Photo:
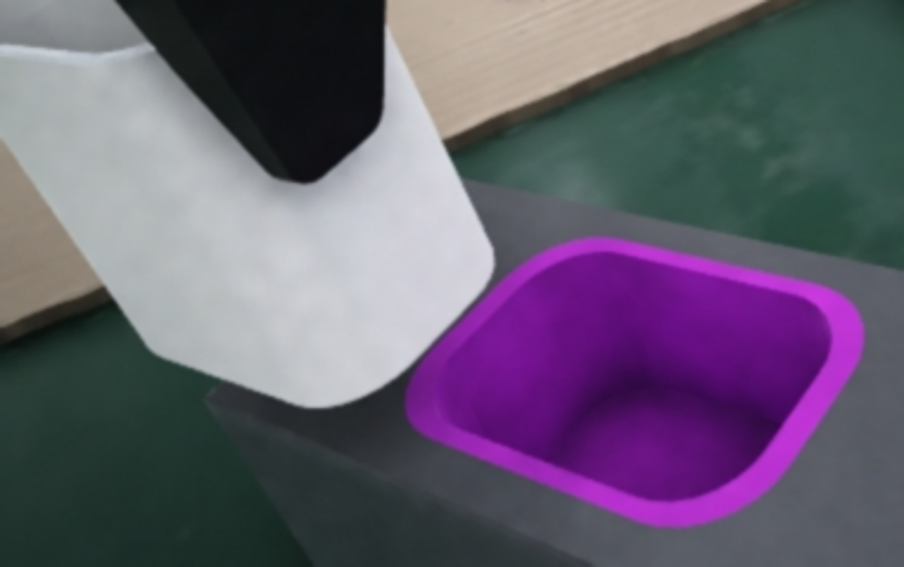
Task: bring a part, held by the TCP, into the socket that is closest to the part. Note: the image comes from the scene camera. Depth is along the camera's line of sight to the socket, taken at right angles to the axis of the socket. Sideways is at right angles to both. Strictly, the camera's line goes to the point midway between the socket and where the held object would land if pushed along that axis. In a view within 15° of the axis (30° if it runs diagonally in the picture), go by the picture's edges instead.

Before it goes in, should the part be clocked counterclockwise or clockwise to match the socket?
clockwise
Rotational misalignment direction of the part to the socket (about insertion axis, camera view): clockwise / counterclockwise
counterclockwise
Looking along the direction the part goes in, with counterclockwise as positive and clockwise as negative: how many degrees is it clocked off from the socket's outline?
2°
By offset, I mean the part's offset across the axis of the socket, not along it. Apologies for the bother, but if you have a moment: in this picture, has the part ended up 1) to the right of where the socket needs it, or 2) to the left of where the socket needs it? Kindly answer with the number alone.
2
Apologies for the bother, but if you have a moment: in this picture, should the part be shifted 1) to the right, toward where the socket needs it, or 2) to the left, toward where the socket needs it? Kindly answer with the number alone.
1
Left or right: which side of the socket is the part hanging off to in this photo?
left
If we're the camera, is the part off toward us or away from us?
away from us
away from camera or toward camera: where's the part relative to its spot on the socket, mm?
away from camera, 17.6 mm
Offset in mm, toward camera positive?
-17.6 mm
